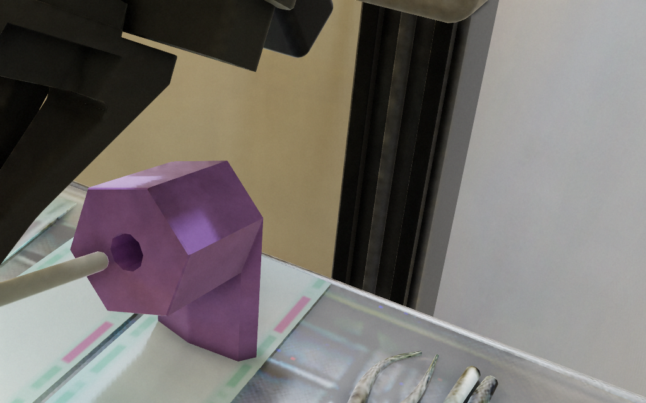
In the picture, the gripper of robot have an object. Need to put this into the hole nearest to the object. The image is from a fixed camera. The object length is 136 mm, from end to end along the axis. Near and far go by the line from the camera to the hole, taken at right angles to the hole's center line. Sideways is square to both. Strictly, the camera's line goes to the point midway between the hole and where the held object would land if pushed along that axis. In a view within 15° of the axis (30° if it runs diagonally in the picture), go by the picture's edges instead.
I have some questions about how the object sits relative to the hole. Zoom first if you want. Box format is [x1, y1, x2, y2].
[20, 150, 190, 320]
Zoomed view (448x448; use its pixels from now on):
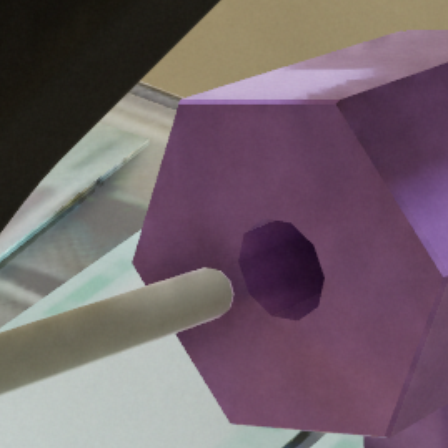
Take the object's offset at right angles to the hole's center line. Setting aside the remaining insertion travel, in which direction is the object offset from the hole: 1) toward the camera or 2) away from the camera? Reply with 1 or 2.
2
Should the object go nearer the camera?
Yes
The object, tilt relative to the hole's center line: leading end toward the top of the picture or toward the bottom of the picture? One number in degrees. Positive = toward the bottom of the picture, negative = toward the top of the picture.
4
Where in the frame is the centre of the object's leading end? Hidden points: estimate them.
(216, 290)
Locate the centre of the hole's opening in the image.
(281, 269)
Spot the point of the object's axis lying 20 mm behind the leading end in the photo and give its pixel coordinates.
(70, 340)
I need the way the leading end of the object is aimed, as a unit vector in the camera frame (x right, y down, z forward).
[0.45, -0.17, 0.88]
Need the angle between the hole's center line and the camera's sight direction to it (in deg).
43°
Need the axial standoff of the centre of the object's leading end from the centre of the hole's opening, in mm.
4.8 mm
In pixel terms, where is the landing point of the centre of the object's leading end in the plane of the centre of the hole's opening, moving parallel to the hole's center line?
(247, 277)
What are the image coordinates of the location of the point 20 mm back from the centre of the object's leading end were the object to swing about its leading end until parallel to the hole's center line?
(75, 352)
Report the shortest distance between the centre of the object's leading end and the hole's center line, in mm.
4.7 mm
